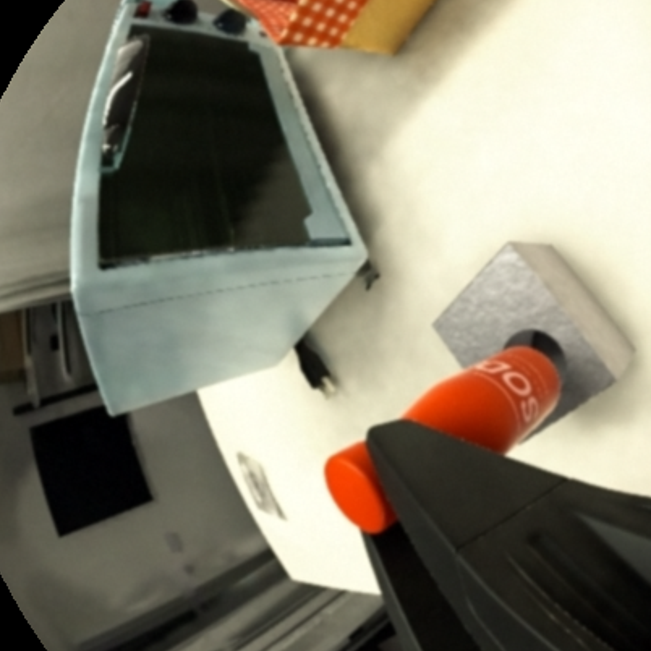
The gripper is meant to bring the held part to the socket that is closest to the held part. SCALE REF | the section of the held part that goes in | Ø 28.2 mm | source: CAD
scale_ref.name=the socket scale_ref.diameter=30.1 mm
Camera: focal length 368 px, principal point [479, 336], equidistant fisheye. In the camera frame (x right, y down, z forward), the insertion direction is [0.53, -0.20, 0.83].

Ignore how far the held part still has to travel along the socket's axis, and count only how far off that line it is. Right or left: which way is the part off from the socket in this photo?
It's off to the right.
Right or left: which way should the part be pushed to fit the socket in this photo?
It should be pushed to the left.
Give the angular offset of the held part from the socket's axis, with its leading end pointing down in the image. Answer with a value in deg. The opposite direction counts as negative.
0
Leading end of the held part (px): [526, 382]
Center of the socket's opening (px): [532, 364]
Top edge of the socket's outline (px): [534, 329]
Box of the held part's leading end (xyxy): [493, 346, 561, 417]
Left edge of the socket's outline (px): [501, 359]
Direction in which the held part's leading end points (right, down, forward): [0.53, -0.20, 0.82]
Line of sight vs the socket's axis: 29°
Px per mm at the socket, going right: 2.2
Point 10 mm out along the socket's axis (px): [522, 371]
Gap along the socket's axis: 20.3 mm
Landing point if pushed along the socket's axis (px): [546, 367]
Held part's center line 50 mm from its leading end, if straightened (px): [443, 440]
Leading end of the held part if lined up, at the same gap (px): [510, 378]
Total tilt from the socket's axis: 1°
